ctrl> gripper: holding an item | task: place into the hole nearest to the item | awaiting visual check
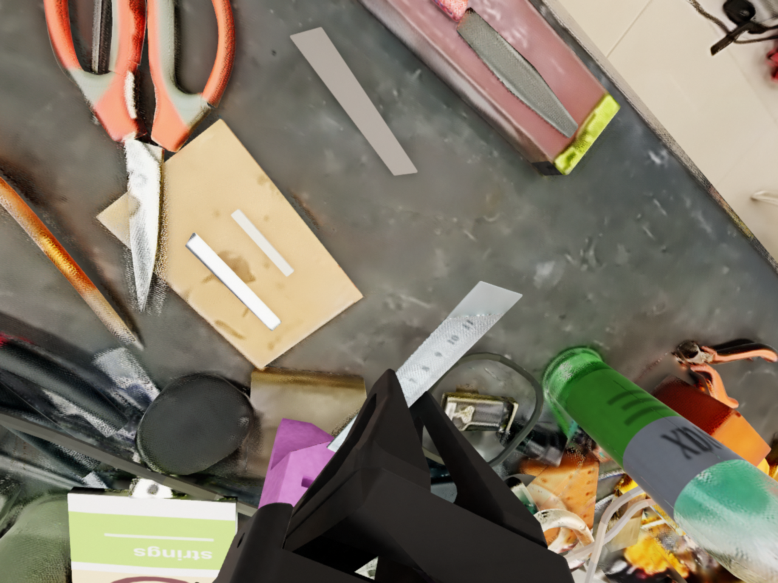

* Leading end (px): (340, 455)
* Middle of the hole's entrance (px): (321, 485)
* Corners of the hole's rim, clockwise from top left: (303, 474), (340, 485), (339, 496), (300, 486)
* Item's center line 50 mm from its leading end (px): (389, 405)
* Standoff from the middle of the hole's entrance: 22 mm
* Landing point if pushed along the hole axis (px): (323, 468)
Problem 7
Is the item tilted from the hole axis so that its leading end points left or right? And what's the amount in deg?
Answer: Left, 1°
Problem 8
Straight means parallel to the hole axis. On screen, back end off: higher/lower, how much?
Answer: Higher, 9°
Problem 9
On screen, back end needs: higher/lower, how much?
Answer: Lower, 9°
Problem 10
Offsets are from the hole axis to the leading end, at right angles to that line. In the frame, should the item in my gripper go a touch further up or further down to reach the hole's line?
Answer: down
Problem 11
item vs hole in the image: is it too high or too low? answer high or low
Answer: high
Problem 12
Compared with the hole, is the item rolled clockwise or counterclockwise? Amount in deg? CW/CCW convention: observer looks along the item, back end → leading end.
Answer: Clockwise, 7°
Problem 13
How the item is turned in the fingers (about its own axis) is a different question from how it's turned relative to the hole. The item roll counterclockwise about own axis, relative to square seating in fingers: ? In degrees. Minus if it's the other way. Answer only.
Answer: 1
